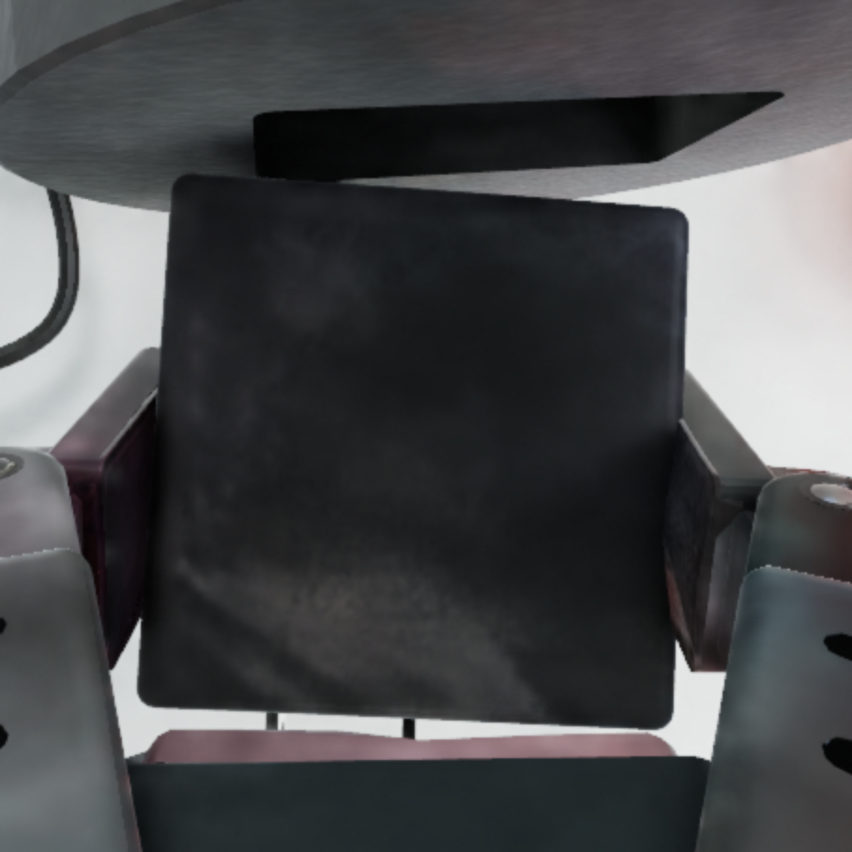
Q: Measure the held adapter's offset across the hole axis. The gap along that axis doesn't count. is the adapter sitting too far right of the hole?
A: no

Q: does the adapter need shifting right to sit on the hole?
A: yes

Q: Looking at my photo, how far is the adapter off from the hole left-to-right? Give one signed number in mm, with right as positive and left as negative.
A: -9.0 mm

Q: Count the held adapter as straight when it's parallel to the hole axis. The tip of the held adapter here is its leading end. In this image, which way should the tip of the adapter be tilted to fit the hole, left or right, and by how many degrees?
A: Left, 9 degrees

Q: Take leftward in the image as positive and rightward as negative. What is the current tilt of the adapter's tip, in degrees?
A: -9°

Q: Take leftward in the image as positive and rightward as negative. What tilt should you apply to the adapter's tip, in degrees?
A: 9°

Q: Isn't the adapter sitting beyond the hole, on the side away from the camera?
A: Yes
